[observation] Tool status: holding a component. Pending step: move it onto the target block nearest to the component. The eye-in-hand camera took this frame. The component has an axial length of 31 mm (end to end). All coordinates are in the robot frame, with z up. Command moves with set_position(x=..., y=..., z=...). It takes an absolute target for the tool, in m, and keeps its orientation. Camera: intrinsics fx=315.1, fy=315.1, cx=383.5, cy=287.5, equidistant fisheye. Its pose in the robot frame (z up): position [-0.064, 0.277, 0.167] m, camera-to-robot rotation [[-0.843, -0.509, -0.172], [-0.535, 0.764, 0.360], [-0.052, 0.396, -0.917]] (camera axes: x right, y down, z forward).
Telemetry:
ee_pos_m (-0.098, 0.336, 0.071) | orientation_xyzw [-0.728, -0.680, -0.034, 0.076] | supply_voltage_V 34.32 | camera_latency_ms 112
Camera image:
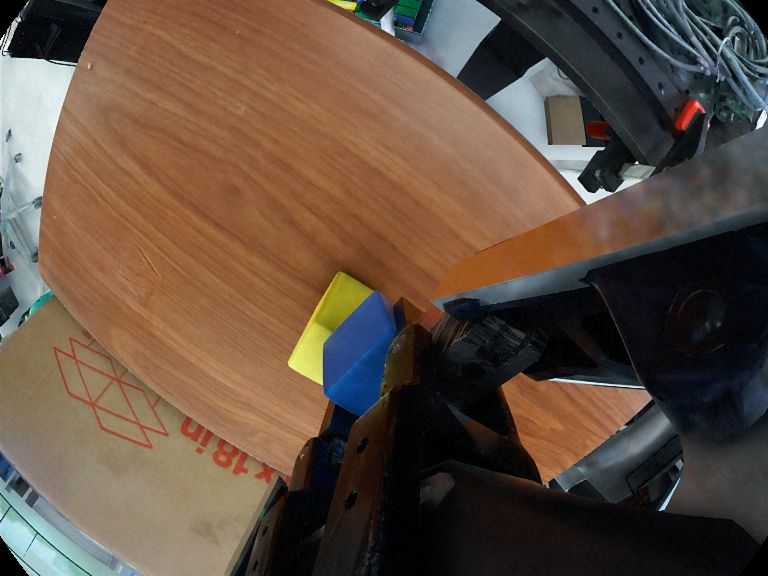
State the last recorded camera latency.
112 ms
